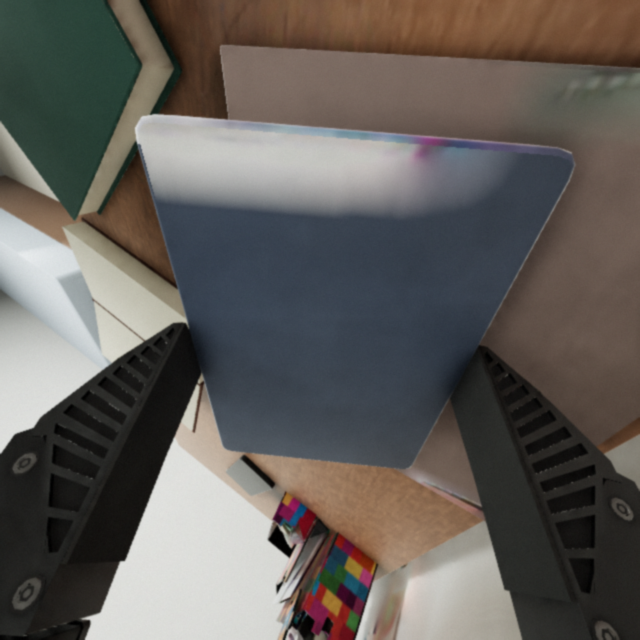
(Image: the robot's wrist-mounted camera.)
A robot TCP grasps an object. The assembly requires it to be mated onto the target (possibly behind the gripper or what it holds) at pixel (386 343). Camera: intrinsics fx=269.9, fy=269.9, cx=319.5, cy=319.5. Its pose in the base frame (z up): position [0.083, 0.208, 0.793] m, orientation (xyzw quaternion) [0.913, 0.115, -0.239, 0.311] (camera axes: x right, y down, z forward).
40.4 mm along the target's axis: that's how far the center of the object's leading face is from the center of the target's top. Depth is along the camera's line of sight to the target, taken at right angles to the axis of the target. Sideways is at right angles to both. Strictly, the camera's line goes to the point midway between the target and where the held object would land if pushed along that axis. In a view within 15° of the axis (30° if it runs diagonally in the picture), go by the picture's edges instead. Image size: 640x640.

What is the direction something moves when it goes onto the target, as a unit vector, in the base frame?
[0.00, 0.00, -1.00]

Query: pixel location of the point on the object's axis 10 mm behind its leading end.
(327, 360)

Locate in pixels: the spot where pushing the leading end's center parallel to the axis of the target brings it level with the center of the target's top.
(365, 300)

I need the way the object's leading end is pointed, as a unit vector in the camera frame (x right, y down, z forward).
[0.07, -0.59, 0.81]

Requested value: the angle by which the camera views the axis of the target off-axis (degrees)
42

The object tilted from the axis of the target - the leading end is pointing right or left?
left

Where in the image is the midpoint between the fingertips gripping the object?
(329, 309)

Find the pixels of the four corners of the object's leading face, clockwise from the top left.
(156, 113), (553, 146), (406, 448), (230, 430)

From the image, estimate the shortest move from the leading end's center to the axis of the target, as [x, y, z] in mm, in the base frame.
[16.8, -22.5, 0.0]

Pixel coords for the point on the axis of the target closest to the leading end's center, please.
(356, 394)

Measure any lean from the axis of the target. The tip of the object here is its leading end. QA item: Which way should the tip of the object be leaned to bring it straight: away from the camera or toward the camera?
The tip should be leaned 10° toward the camera.

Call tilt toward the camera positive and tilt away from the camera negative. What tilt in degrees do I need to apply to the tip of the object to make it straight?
+10°

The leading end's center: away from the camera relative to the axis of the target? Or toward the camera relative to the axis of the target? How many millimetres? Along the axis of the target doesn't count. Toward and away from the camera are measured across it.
17 mm toward

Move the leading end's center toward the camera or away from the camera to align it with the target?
away

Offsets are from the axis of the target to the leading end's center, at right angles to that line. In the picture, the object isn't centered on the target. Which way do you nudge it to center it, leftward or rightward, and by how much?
Rightward, 23 mm

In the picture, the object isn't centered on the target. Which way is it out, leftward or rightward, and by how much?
Leftward, 23 mm

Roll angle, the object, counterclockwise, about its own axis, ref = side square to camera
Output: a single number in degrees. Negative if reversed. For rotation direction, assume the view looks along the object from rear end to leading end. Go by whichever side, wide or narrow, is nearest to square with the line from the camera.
-2

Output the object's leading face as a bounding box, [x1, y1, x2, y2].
[156, 113, 553, 448]

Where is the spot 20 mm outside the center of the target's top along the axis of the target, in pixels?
(373, 365)

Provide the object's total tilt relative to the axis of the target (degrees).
26
